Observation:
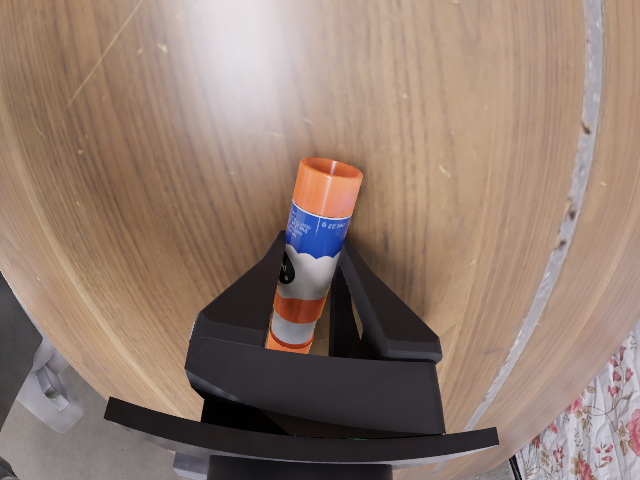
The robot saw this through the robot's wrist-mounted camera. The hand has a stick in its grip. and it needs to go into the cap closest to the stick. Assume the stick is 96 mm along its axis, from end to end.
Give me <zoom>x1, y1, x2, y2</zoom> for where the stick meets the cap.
<zoom>210, 210, 440, 440</zoom>
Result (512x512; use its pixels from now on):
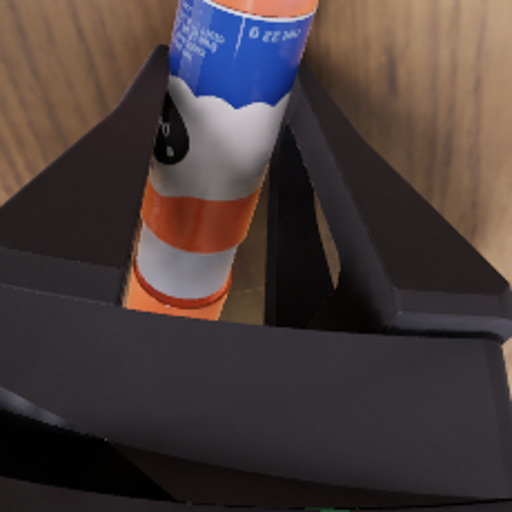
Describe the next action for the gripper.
Swing the stick's back end 2 deg toward the viewer, pivoting on its leading end. Move the stick 4.3 mm away from the viewer. Then guide it straight in.
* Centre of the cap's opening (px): (182, 269)
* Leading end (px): (183, 263)
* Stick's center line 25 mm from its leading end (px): (200, 193)
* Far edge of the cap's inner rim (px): (191, 237)
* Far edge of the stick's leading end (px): (191, 233)
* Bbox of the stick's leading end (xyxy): [136, 231, 228, 299]
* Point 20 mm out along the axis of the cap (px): (196, 219)
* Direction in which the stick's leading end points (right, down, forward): [-0.22, 0.85, 0.48]
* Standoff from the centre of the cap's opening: 7.2 mm
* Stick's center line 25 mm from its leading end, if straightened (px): (200, 196)
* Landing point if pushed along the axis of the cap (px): (178, 280)
